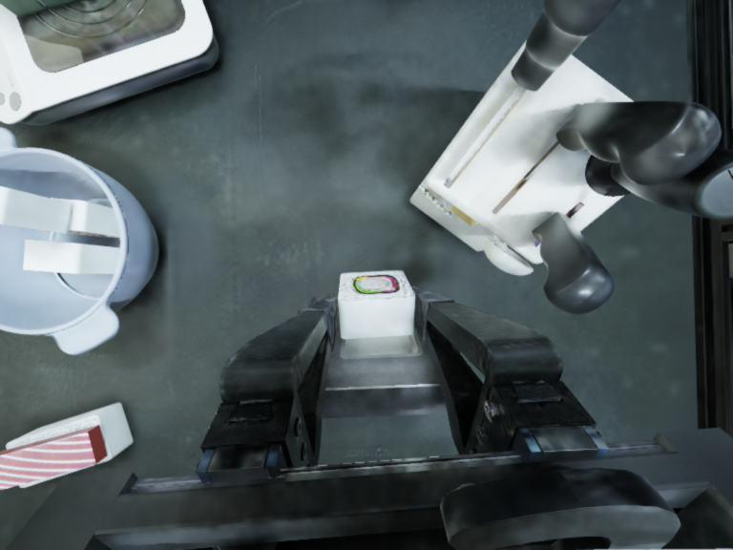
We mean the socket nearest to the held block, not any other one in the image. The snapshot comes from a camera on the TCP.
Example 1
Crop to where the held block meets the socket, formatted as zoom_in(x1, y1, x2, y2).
zoom_in(300, 250, 450, 400)
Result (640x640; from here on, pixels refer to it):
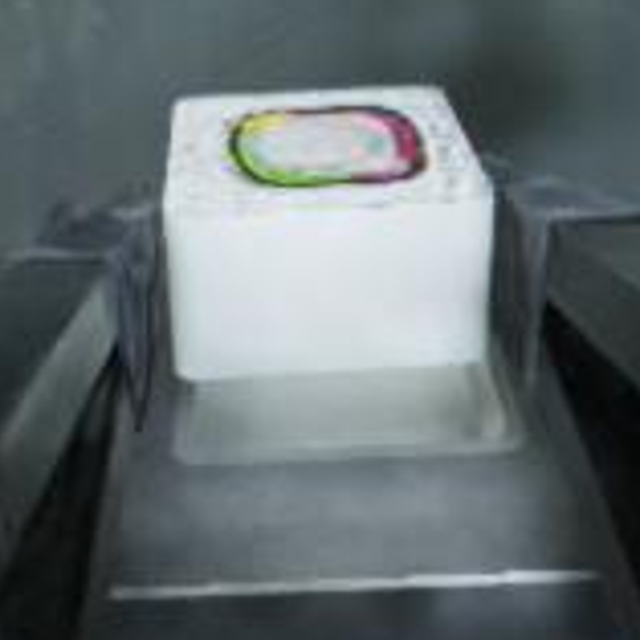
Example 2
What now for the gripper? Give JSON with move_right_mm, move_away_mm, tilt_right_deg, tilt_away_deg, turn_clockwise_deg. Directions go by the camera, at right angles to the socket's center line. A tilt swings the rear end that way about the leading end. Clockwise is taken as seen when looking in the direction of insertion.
{"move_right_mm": 2.6, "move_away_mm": 1.7, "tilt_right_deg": 0, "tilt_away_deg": -1, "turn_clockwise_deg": 2}
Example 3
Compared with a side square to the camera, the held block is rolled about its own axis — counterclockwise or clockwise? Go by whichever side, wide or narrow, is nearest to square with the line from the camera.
counterclockwise
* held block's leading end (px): (320, 291)
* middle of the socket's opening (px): (340, 349)
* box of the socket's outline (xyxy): [190, 267, 512, 453]
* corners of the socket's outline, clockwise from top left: (202, 277), (460, 267), (512, 440), (190, 453)
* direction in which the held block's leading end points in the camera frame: [0.02, 0.92, 0.39]
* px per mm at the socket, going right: 7.3
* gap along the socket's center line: 10.7 mm
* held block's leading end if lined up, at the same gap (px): (339, 284)
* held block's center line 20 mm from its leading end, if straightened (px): (317, 157)
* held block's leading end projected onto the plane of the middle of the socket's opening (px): (321, 357)
